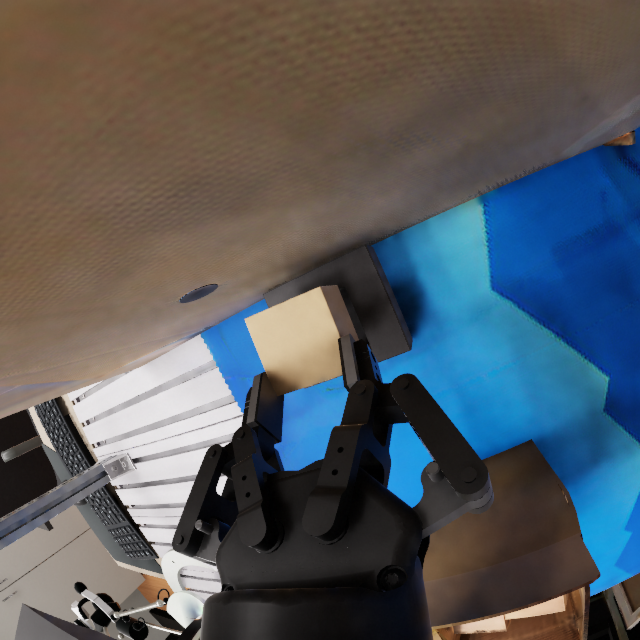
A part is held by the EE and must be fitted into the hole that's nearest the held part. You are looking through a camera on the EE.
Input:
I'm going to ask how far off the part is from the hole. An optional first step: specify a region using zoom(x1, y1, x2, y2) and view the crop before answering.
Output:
zoom(260, 250, 410, 400)
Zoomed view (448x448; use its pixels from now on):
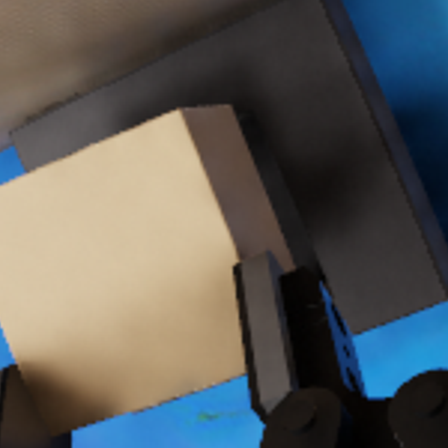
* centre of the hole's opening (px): (203, 241)
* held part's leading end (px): (173, 242)
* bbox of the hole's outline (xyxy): [78, 108, 334, 365]
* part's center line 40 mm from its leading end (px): (123, 273)
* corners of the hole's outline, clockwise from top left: (78, 187), (252, 108), (334, 298), (157, 365)
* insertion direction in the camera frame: [0.30, -0.15, 0.94]
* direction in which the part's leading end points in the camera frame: [0.23, -0.12, 0.97]
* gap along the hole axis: 19.0 mm
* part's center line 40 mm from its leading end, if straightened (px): (110, 280)
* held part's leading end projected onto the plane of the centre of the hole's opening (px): (196, 228)
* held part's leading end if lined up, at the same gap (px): (180, 256)
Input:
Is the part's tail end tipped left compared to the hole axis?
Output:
no
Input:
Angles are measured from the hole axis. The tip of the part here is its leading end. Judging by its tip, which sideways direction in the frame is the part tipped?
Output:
Left
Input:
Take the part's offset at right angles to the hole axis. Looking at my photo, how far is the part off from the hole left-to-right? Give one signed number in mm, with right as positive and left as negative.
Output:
-1.7 mm
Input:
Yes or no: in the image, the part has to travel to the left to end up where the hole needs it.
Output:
No
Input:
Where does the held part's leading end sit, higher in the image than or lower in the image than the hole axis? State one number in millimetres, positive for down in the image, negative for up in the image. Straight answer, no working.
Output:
-3.3
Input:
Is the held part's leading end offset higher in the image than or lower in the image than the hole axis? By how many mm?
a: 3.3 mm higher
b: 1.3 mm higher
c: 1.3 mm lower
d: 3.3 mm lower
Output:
a
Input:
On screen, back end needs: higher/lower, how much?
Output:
Lower, 2°
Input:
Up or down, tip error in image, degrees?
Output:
Down 2°
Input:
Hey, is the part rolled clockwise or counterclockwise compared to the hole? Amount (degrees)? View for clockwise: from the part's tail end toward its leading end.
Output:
clockwise, 2 deg
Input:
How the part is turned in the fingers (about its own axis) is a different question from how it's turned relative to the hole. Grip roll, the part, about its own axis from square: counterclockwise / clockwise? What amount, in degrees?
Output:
clockwise, 4 deg
